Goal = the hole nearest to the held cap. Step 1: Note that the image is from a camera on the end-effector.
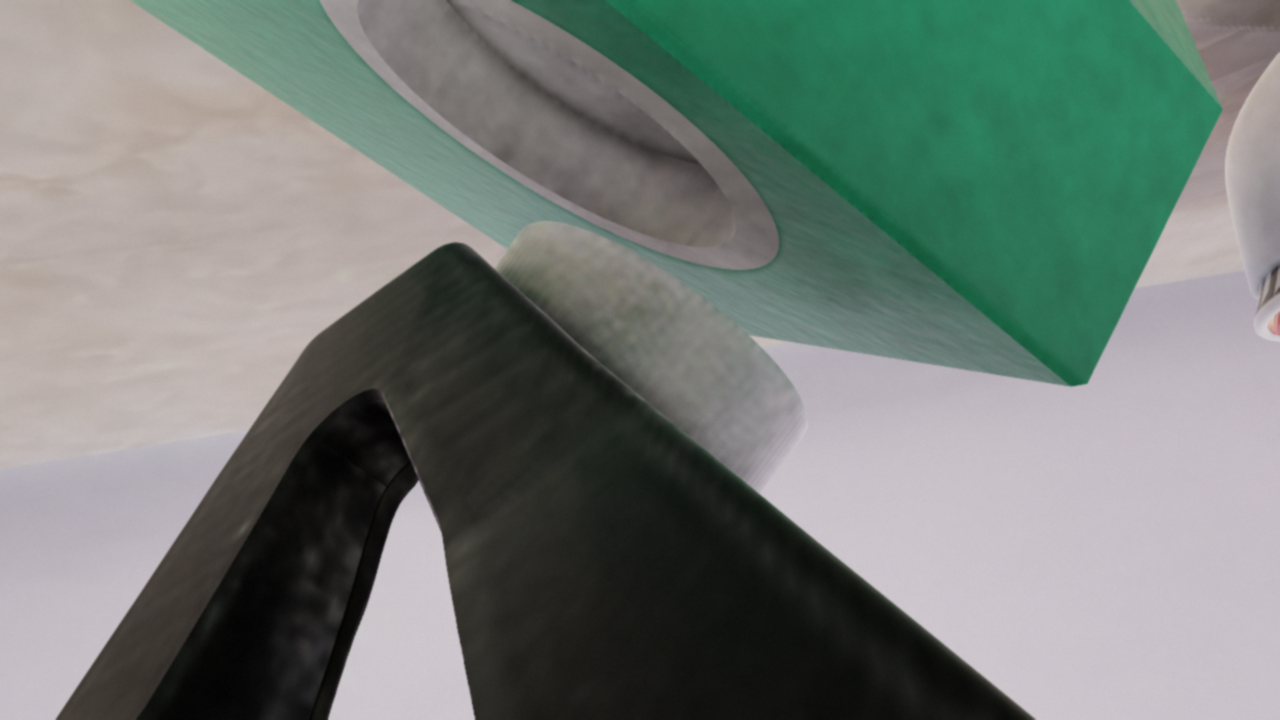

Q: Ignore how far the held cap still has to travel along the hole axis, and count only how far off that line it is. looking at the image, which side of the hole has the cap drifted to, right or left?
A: right
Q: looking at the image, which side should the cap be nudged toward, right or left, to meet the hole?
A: left
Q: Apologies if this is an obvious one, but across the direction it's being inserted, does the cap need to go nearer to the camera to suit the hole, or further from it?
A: nearer
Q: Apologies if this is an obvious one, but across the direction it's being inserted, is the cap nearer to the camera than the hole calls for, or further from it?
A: further
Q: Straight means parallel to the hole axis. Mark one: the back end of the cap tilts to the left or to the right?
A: left
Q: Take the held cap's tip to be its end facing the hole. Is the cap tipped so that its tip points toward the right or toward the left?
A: Its tip points toward the right.
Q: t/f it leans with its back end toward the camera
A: true
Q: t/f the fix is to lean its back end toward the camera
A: false
